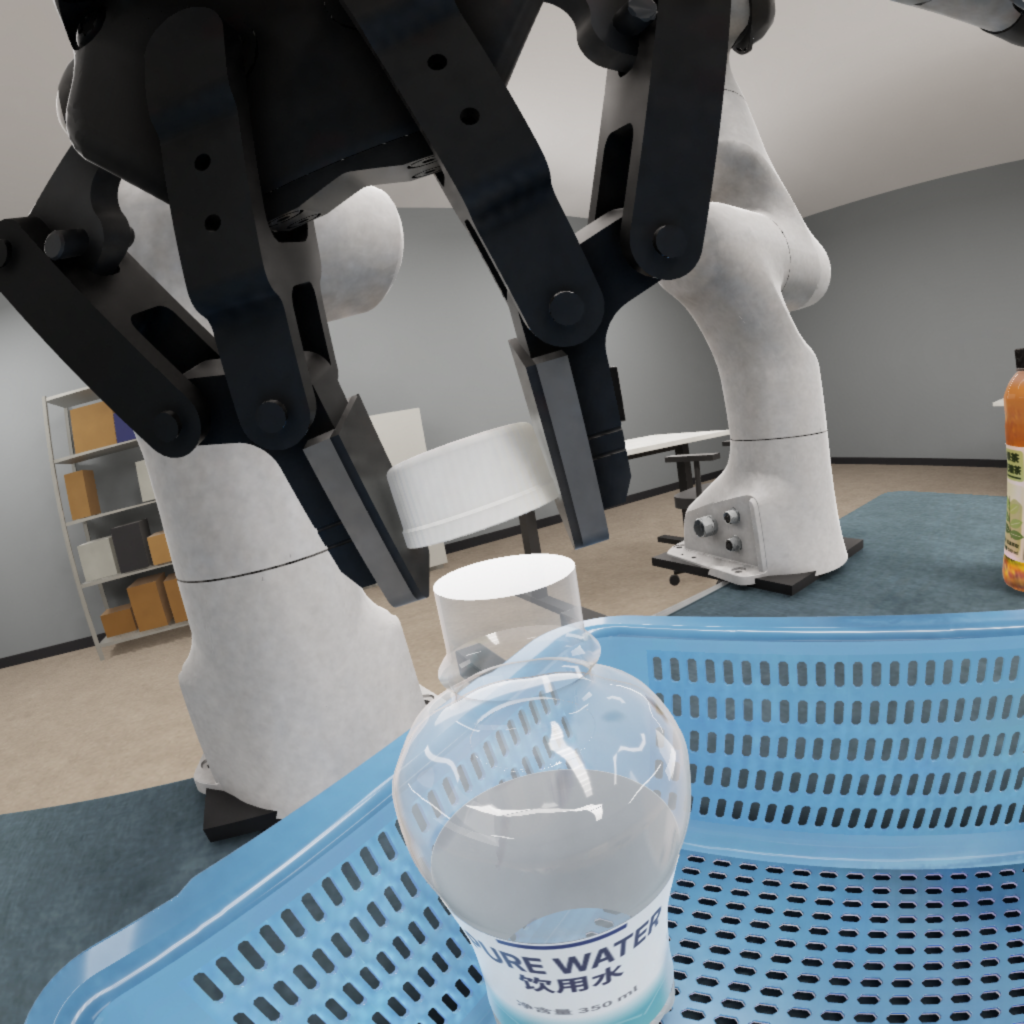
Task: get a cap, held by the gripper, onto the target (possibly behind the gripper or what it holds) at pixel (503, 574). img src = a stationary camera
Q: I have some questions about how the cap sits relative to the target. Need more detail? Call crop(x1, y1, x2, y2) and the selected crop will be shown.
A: crop(340, 370, 620, 650)
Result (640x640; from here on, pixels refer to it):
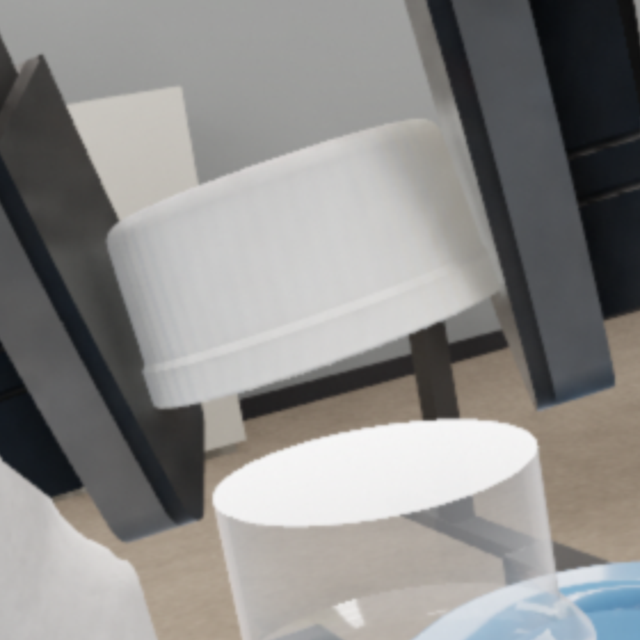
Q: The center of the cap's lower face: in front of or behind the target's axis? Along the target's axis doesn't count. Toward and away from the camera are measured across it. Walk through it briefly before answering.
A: Leading end at [327, 343], target at [374, 467]
Gap along the axis ≈ 8.2 mm
Pushed straight on, it lands at [344, 438]
Its miss has a component of 33.7 px away from the viewer
Scale that way ≈ 3.24 px/mm
Offset = 33.7 / 3.24 = 10.4 mm
Final answer: behind
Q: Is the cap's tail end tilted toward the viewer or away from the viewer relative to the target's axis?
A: away
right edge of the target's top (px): [536, 437]
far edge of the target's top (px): [365, 428]
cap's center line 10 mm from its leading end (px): [288, 229]
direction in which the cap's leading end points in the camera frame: [0.32, 0.94, 0.10]
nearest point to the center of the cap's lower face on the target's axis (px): [355, 362]
